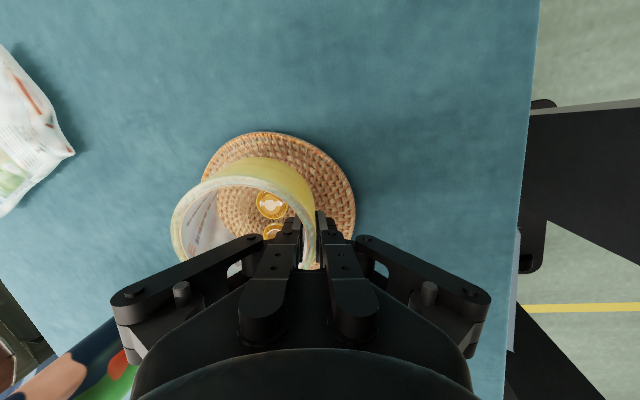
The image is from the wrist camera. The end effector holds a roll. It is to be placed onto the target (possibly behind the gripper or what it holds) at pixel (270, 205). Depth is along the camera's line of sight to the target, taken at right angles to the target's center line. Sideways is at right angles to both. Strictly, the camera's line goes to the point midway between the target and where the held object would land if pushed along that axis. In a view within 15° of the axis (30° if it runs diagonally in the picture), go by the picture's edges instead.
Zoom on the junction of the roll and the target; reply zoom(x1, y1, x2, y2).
zoom(170, 110, 340, 280)
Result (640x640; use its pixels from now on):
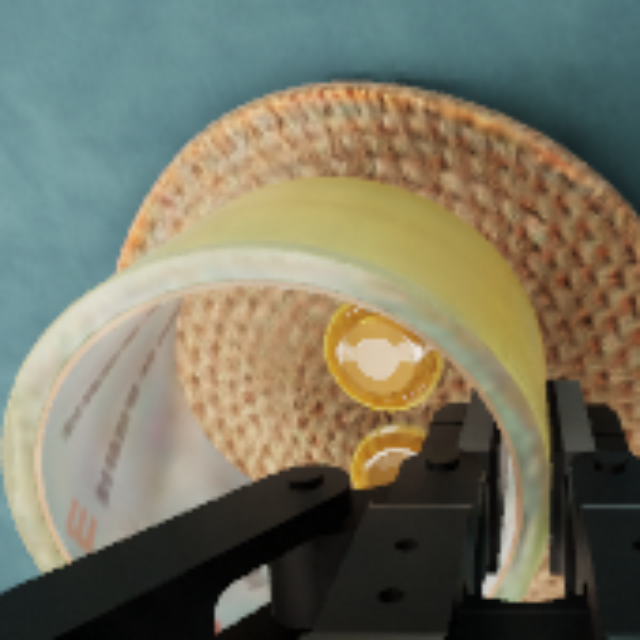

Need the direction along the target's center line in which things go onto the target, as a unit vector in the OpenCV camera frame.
[0.18, -0.32, 0.93]

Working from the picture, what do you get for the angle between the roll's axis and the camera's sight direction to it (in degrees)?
28

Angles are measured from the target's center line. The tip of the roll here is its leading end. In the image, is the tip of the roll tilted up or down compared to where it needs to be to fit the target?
up

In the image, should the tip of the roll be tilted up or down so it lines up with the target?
down

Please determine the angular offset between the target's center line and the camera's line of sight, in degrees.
31

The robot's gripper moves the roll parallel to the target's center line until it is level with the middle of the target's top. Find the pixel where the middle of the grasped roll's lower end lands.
x=369, y=355

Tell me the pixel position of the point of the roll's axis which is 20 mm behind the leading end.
x=330, y=412

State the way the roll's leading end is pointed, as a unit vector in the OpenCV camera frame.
[-0.05, -0.39, 0.92]

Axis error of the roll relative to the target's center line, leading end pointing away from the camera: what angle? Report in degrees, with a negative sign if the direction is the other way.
+8

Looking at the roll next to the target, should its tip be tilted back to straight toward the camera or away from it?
Its tip should be tilted back toward the camera.

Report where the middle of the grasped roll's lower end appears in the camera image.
x=350, y=371

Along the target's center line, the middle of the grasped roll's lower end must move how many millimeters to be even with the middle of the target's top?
10.7 mm

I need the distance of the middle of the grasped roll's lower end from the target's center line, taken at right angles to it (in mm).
2.0
